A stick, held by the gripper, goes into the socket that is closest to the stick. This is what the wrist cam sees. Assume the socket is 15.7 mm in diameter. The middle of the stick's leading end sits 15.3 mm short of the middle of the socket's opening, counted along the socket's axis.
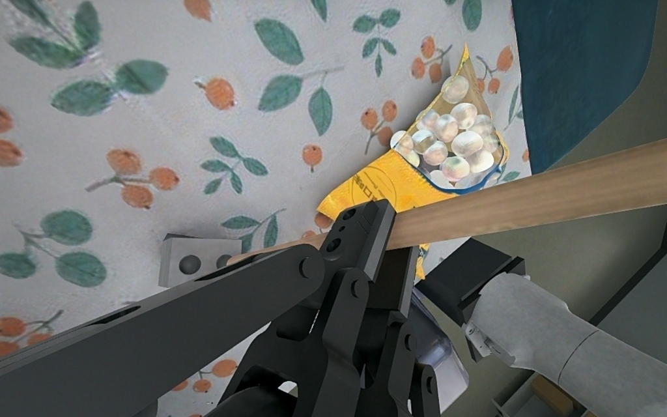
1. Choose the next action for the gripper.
Tilt the stick's tail end 4° down in the image, pivoting on its leading end. Shift the stick 2 mm up in the image and 2 mm closer to the camera. Then guide it straight in.
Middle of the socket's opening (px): (225, 263)
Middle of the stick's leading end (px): (234, 265)
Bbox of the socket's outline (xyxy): [216, 254, 234, 272]
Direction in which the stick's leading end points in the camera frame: [-0.72, 0.25, 0.65]
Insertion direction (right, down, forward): [-0.70, 0.18, 0.69]
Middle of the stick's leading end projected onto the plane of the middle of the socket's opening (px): (227, 265)
